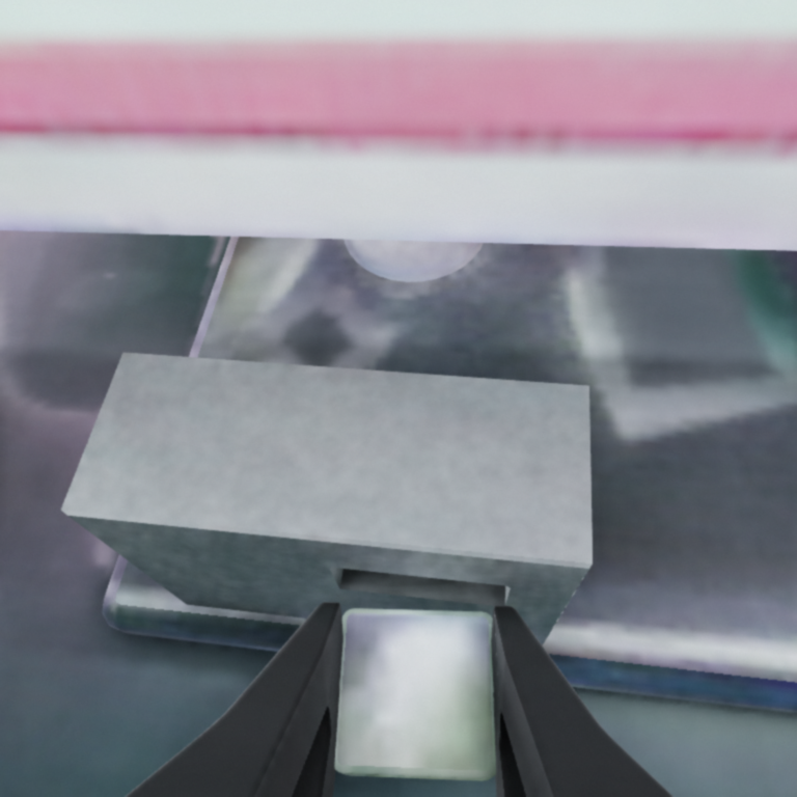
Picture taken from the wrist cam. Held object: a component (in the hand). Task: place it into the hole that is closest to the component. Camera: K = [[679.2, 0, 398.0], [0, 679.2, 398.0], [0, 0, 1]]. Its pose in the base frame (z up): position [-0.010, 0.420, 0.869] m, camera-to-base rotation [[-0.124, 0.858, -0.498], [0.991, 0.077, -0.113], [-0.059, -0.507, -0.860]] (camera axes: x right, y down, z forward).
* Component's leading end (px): (418, 615)
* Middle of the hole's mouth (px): (419, 587)
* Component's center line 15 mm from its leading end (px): (416, 714)
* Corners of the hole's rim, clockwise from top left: (328, 566), (510, 586), (504, 607), (339, 588)
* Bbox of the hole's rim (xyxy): [328, 566, 510, 607]
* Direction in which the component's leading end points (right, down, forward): [0.04, -0.86, 0.51]
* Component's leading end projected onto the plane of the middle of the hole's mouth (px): (420, 594)
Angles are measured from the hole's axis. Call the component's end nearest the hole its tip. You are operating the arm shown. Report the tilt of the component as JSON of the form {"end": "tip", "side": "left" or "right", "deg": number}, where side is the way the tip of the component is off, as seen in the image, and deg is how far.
{"end": "tip", "side": "left", "deg": 5}
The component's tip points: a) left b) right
a
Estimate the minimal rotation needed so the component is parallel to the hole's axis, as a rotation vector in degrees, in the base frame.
[0, 1, -5]
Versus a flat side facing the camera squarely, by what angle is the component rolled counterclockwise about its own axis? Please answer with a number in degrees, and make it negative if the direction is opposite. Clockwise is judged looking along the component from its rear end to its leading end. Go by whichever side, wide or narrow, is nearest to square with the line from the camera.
1
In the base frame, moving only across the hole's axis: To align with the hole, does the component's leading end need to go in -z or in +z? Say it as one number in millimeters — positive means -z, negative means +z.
-4.2
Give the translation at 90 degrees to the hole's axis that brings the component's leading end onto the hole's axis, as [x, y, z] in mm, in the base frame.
[0.0, 0.0, 4.2]
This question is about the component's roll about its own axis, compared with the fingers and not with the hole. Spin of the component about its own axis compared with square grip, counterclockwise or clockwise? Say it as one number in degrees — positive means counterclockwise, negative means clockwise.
0
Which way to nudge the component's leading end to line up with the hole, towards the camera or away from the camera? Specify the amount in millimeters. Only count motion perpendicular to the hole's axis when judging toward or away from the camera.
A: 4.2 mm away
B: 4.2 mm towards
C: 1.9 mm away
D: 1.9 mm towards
B
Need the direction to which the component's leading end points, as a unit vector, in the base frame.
[-1.00, -0.09, -0.01]
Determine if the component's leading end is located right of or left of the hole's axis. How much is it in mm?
Right, 0.2 mm
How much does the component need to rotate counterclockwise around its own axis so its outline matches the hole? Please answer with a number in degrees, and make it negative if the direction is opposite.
1
